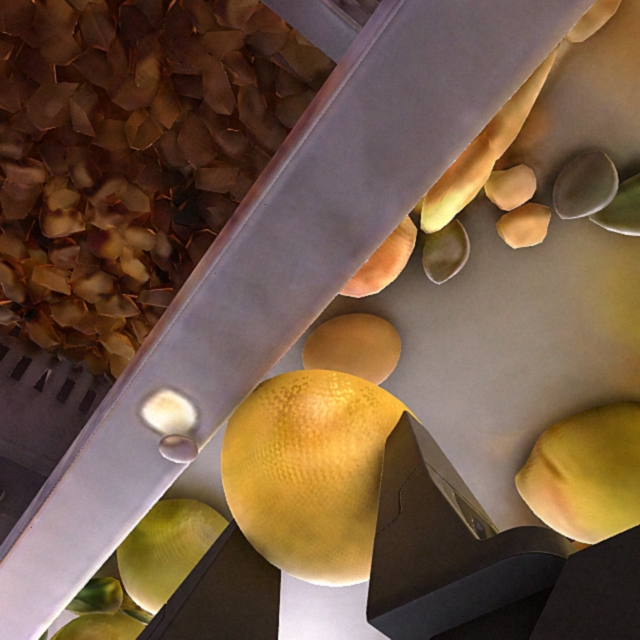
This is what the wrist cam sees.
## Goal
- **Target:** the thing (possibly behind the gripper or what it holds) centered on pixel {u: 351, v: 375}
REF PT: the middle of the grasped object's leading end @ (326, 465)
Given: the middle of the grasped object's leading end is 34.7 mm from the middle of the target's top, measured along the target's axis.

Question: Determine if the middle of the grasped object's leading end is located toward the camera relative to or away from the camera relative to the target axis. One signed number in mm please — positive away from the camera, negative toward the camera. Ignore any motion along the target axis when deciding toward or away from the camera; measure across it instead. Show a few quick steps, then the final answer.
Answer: Leading end at (326, 465), target at (351, 375)
Gap along the axis ≈ 34.7 mm
Pushed straight on, it lands at (328, 384)
Its miss has a component of 9.0 px away from the camera
Scale that way ≈ 2.5 px/mm
Offset = 9.0 / 2.5 = 3.6 mm
Answer: 3.6
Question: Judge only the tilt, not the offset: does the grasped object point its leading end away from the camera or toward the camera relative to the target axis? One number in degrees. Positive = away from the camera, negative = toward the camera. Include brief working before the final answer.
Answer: Leading end at (326, 465)
30 mm back along its center line: (313, 551)
If it were straight, that would be at (324, 560)
The difference has a component of 8.5 px toward the camera
At about 2.75 px/mm, that's 8.5 / 2.75 = 3.1 mm
Its back end leans asin(3.1 / 30) = 6° that way, so its leading end points away from the camera
Answer: 6
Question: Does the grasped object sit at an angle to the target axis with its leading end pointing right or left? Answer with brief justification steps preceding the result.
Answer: Leading end at (326, 465)
30 mm back along its center line: (313, 551)
If it were straight, that would be at (324, 560)
The difference has a component of 10.4 px left
At about 4.34 px/mm, that's 10.4 / 4.34 = 2.4 mm
Its back end leans asin(2.4 / 30) = 5° that way, so its leading end points right
Answer: Right
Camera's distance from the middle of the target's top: 20.1 cm
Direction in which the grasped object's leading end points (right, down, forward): [0.11, -0.46, 0.88]
